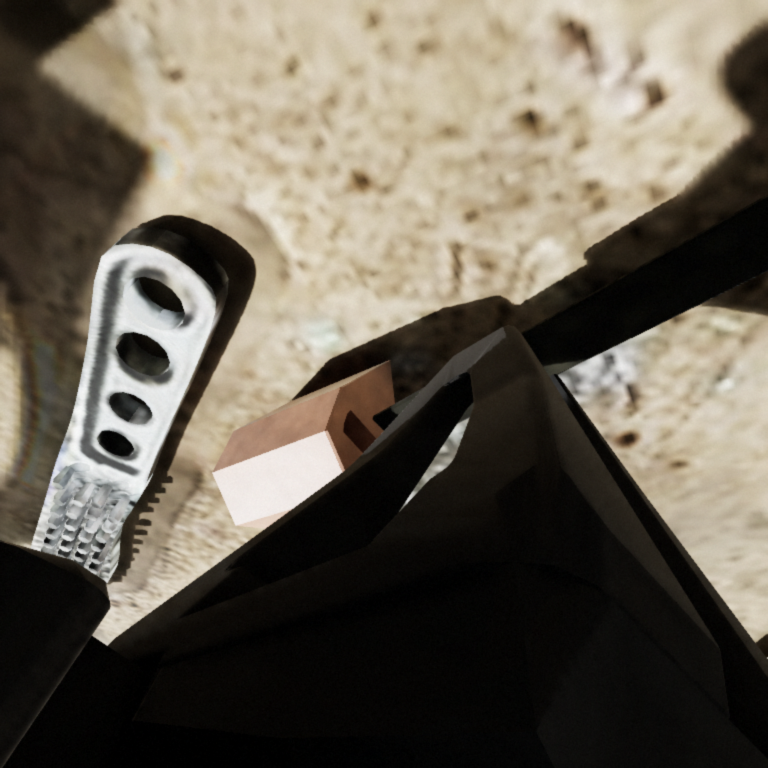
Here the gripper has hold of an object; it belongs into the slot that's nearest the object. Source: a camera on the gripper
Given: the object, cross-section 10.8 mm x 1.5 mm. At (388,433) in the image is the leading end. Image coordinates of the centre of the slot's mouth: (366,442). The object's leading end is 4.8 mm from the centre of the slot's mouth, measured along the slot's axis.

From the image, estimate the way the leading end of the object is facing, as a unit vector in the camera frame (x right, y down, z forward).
[-0.70, 0.42, 0.58]
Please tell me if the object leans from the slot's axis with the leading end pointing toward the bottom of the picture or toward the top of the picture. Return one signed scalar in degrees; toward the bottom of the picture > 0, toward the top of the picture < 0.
7
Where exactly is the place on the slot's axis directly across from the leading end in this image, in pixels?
(384,436)
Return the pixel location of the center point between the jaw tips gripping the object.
(506,366)
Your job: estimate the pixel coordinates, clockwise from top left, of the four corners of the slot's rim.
(349,408), (389,453), (384,476), (341,430)
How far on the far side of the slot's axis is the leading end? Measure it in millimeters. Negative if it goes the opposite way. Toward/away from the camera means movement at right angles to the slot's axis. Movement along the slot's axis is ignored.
2
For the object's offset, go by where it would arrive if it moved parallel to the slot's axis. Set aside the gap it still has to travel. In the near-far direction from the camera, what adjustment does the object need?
Move it nearer the camera.
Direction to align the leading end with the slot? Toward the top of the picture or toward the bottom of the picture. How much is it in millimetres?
0 mm
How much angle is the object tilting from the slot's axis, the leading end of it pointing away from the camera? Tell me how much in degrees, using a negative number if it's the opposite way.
7
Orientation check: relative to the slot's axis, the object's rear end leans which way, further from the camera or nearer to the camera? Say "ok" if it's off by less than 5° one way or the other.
Nearer
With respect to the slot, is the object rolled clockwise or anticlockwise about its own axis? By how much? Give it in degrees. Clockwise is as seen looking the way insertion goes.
Clockwise, 6°
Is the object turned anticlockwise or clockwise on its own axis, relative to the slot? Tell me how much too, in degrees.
Clockwise, 6°
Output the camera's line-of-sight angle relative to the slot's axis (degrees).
57°
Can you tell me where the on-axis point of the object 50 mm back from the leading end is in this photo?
(589,327)
